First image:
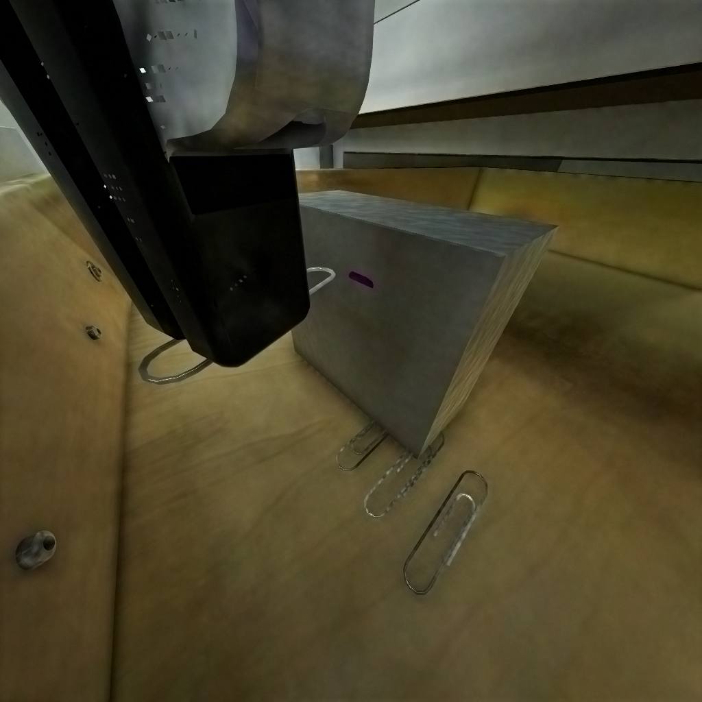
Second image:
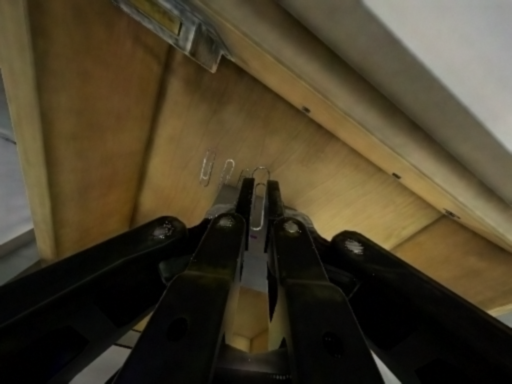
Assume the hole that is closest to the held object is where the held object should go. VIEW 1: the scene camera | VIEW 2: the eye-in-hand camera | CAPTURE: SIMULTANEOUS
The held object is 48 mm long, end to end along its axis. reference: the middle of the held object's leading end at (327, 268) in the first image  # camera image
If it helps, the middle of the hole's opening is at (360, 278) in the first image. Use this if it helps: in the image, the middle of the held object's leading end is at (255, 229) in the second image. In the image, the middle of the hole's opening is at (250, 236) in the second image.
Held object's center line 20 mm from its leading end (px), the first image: (277, 298)
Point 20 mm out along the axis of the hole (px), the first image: (311, 297)
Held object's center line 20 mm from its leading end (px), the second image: (257, 206)
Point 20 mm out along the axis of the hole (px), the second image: (259, 218)
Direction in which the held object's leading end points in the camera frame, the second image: [-0.08, 0.88, 0.48]
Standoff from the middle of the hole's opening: 14.4 mm
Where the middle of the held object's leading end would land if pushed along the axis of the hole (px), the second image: (248, 242)
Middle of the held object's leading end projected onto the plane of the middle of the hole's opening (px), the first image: (363, 257)

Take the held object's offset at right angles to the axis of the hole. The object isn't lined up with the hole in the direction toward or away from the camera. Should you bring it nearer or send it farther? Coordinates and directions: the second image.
Farther

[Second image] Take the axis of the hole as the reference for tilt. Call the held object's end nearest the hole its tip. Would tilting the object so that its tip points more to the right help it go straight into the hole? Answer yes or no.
no

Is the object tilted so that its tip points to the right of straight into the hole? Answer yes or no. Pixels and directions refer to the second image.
yes
